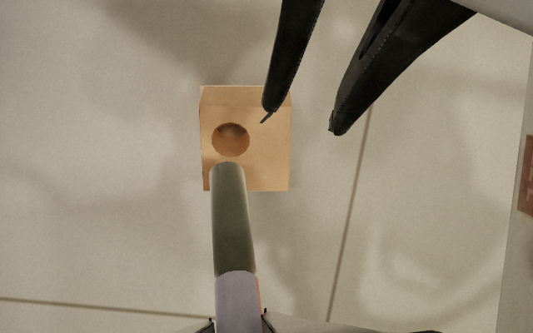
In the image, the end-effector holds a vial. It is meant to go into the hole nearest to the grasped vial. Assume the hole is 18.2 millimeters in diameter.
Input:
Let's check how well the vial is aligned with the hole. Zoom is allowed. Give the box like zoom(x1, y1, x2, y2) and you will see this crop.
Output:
zoom(130, 120, 320, 310)
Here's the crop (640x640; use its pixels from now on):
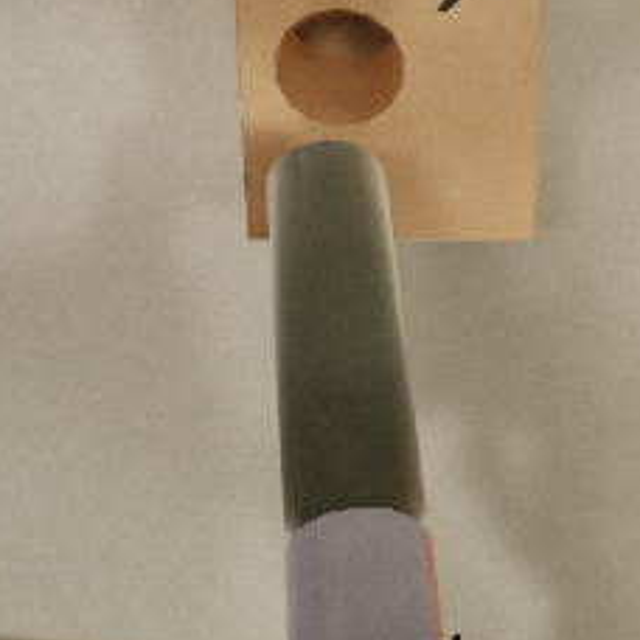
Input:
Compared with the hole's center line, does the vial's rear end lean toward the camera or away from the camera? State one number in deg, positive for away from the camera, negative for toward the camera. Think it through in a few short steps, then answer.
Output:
If it were straight, the vial would be seen about 29° from end-on
It's seen about 43° from end-on
Its rear end leans 43 - 29 = 14° away from the camera, so its leading end points toward the camera
Final answer: 14
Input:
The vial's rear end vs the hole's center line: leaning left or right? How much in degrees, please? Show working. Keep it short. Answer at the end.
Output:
Leading end at (325, 179)
50 mm back along its center line: (355, 518)
If it were straight, that would be at (298, 431)
The difference has a component of 66.5 px right
At about 10.17 px/mm, that's 66.5 / 10.17 = 6.5 mm
Its rear end leans asin(6.5 / 50) = 7° that way, so its leading end points left
Final answer: 7° right
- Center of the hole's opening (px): (339, 68)
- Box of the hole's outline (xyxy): [274, 8, 403, 127]
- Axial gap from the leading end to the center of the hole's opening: 32.3 mm
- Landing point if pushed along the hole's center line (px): (337, 65)
